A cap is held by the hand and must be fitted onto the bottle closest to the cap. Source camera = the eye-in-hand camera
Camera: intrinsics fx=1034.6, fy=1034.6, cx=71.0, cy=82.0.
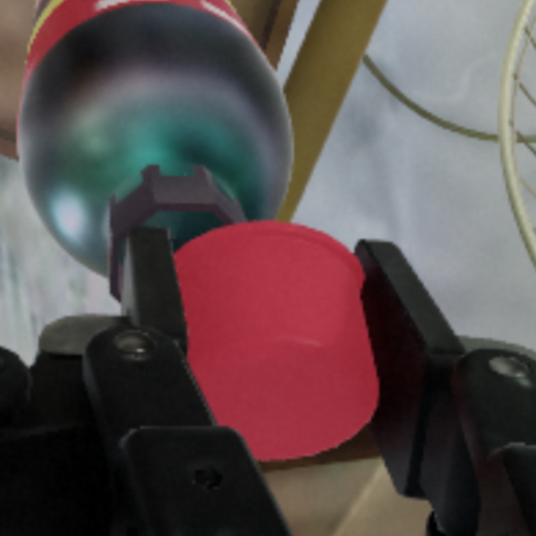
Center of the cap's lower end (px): (259, 291)
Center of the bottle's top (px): (181, 269)
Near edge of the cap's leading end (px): (233, 222)
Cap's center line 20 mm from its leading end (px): (272, 401)
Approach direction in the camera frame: [-0.01, -0.29, 0.96]
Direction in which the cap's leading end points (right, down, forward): [0.05, -0.63, 0.78]
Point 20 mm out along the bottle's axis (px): (195, 330)

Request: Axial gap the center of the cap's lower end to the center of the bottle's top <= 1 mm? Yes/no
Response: No
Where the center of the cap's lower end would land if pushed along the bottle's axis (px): (246, 257)

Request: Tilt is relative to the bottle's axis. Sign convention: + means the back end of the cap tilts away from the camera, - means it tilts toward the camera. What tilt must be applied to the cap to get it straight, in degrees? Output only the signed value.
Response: -20

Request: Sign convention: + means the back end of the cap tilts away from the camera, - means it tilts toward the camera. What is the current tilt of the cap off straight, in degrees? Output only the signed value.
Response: +20

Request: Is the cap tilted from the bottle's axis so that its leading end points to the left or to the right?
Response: Right

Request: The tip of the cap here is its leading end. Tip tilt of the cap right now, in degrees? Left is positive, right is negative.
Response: -10°
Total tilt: 22 degrees
